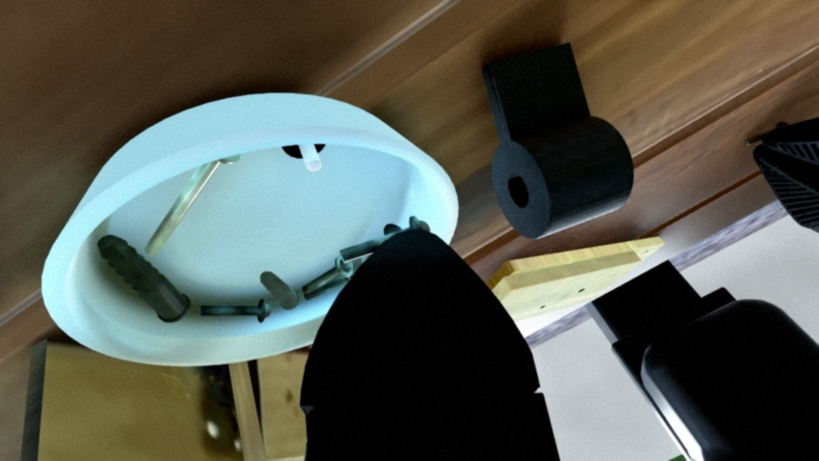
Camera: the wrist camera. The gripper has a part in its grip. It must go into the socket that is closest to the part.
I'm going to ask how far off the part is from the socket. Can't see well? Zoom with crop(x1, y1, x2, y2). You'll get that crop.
crop(350, 120, 610, 380)
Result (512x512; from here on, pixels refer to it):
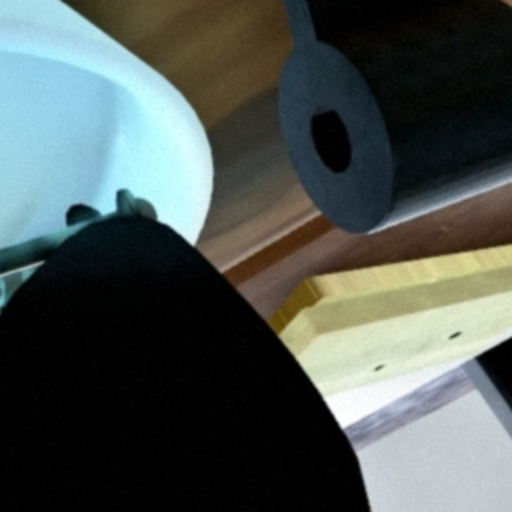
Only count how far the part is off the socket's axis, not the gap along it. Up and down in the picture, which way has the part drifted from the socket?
Down
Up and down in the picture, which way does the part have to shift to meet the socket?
Up
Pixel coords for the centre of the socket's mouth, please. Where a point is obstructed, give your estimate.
(330, 139)
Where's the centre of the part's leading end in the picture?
(155, 212)
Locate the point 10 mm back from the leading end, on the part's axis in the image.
(81, 236)
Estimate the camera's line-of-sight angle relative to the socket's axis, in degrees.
61
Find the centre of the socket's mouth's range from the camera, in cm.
11.2 cm
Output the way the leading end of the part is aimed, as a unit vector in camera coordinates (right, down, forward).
[0.92, -0.31, 0.24]
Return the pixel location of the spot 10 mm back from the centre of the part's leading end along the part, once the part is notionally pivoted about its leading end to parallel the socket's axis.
(81, 236)
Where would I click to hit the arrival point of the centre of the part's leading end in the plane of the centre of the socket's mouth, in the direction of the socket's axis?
(335, 151)
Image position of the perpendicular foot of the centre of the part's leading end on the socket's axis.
(150, 199)
